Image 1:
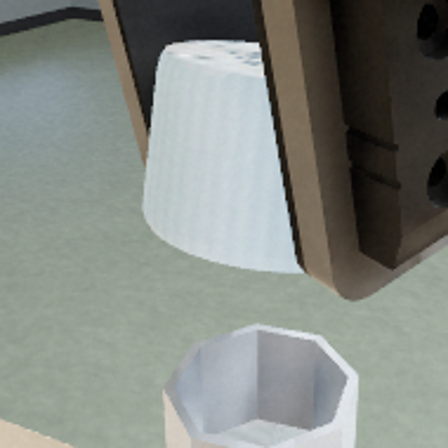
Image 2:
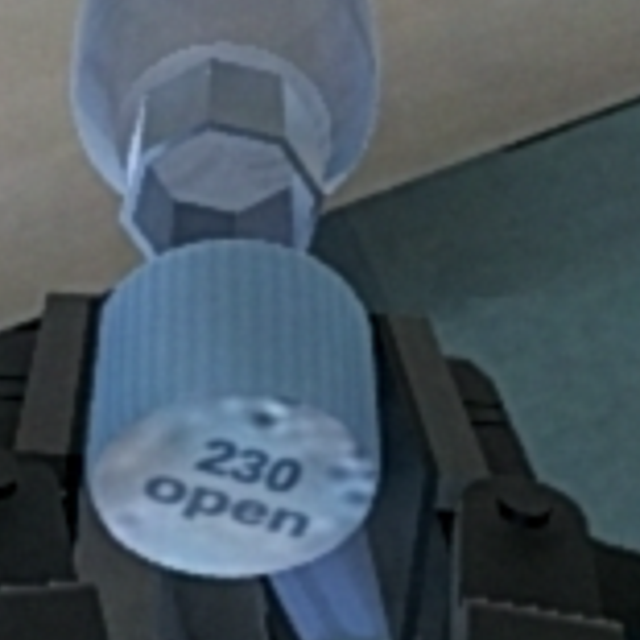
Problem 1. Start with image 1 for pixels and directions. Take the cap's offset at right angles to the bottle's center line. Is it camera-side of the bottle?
No.
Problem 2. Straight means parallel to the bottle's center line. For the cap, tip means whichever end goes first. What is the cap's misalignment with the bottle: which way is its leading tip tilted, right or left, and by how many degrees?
Left, 6 degrees
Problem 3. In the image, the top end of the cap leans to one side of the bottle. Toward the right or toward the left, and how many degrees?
Toward the right, 6°
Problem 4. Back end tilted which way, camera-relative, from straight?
Away from the camera.
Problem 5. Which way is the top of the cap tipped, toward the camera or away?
away
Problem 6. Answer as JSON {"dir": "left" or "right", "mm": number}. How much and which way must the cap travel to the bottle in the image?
{"dir": "left", "mm": 0.7}
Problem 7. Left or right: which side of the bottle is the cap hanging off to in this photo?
right
